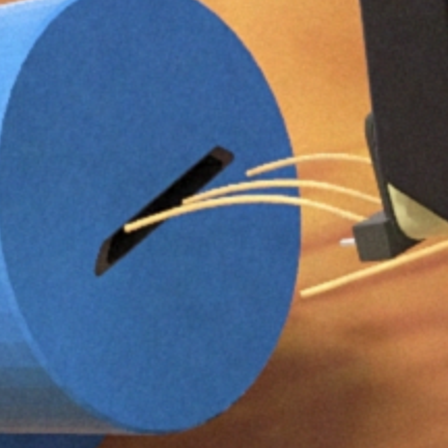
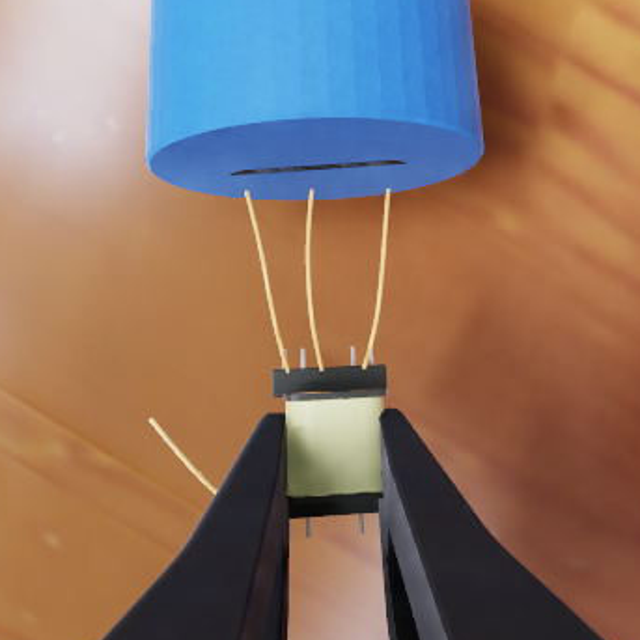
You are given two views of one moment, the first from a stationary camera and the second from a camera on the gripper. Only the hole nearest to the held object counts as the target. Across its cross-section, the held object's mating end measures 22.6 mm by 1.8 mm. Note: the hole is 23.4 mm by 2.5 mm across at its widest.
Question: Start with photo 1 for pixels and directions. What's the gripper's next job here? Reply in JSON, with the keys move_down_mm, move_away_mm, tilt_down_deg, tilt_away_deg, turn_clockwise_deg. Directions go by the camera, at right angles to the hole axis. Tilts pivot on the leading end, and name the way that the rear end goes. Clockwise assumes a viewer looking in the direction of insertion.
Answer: {"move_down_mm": 0.3, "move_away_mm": -0.1, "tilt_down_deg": 1, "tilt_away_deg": 0, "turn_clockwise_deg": -13}
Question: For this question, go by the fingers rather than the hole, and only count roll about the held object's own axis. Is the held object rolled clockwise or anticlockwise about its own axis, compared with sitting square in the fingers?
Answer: Clockwise
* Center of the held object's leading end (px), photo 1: (189, 199)
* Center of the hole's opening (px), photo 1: (165, 204)
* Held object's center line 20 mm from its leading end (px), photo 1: (332, 178)
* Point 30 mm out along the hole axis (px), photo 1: (384, 181)
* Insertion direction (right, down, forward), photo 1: [-0.78, 0.07, 0.62]
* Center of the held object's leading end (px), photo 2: (318, 189)
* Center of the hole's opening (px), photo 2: (316, 167)
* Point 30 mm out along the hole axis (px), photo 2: (323, 368)
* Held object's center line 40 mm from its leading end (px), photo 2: (329, 472)
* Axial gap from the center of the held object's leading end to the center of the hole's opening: 3.6 mm
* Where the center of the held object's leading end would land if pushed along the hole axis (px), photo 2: (317, 167)
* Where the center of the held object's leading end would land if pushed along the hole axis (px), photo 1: (165, 201)
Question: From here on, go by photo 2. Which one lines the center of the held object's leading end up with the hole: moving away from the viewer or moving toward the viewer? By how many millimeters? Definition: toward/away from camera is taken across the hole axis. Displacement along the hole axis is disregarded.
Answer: Away, 0.3 mm
